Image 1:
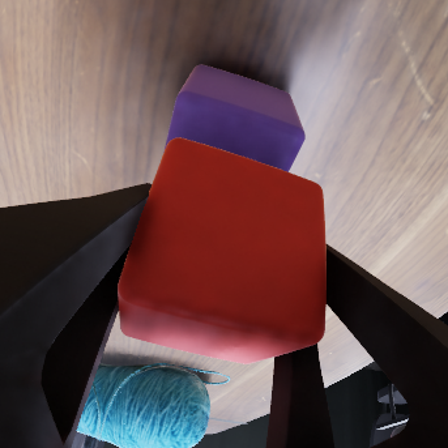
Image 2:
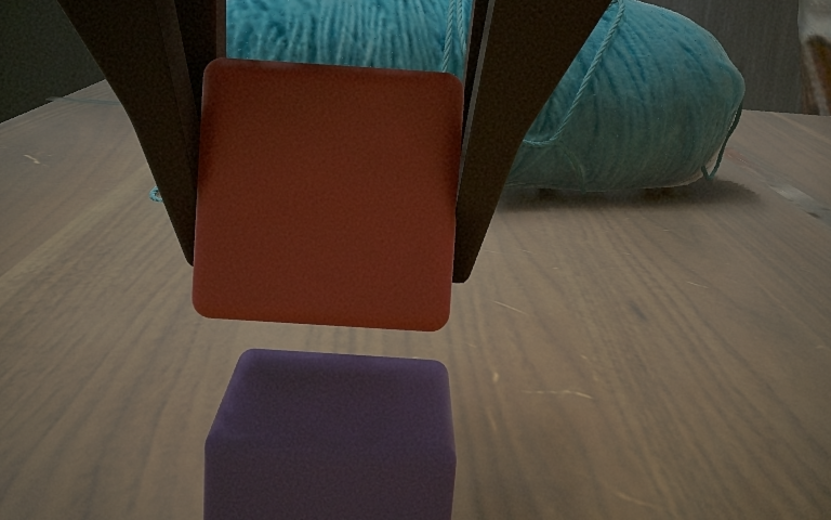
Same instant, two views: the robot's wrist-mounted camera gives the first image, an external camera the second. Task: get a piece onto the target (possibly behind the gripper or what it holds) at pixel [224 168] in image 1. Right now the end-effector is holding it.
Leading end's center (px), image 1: (228, 201)
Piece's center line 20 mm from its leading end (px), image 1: (218, 261)
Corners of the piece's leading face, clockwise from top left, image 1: (172, 131), (324, 181), (264, 250), (154, 218)
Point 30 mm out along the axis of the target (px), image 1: (216, 231)
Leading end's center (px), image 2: (327, 313)
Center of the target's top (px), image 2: (338, 392)
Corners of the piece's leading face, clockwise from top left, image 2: (190, 319), (232, 297), (437, 309), (446, 334)
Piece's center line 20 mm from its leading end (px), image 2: (334, 201)
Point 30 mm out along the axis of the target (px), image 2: (347, 232)
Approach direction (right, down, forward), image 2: [-0.07, 0.95, 0.29]
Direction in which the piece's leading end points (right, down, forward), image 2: [-0.06, 1.00, 0.05]
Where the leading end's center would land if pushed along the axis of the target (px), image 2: (324, 386)
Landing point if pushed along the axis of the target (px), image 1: (231, 175)

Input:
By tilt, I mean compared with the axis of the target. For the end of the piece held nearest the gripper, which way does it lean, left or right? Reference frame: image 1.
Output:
left

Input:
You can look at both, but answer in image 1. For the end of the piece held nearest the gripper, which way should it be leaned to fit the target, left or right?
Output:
right

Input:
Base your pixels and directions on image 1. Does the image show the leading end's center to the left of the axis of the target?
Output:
No

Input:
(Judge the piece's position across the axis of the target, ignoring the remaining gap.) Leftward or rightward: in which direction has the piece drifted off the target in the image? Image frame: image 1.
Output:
Rightward

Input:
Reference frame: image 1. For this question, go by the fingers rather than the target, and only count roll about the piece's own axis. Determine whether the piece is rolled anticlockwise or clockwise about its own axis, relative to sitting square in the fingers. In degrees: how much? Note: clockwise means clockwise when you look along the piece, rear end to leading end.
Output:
0 degrees

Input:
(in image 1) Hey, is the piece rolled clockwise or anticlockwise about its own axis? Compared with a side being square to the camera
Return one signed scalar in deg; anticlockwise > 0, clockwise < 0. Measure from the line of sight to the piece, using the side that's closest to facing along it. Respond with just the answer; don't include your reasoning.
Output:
-12

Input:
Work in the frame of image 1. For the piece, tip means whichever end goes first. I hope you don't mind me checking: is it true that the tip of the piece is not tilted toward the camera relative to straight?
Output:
No

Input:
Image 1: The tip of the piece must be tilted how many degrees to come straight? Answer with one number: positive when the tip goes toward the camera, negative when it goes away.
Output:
-14°

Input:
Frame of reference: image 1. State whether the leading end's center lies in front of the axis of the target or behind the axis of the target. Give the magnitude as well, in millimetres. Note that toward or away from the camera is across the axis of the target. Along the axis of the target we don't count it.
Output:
2.7 mm behind

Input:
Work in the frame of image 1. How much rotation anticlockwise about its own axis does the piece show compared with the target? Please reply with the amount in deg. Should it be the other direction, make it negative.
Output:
-1

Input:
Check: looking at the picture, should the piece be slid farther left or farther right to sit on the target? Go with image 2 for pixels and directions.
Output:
Farther right
